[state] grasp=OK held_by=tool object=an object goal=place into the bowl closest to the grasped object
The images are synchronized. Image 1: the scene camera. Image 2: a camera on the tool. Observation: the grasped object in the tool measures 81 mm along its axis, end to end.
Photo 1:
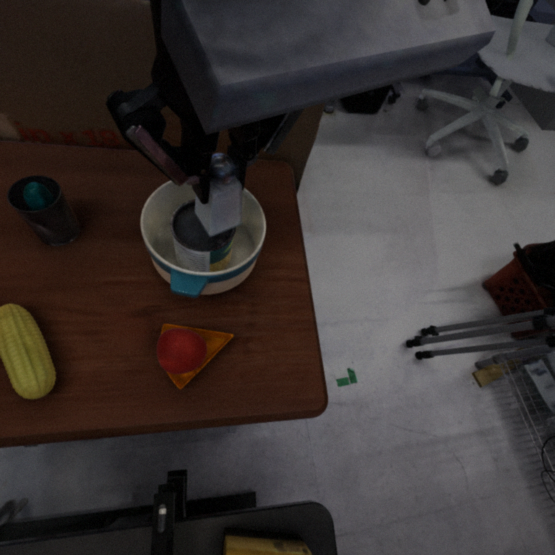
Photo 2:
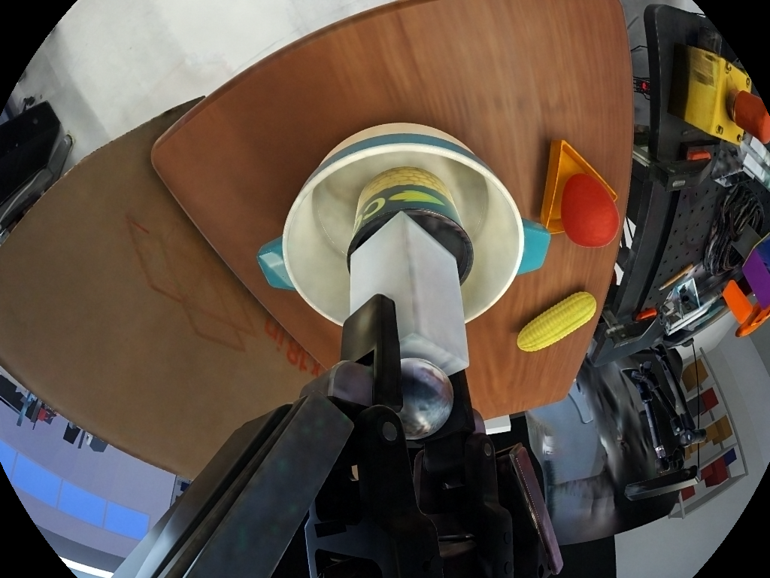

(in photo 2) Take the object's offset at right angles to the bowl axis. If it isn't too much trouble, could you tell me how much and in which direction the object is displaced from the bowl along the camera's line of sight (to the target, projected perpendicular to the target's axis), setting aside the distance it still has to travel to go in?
13 mm toward the camera
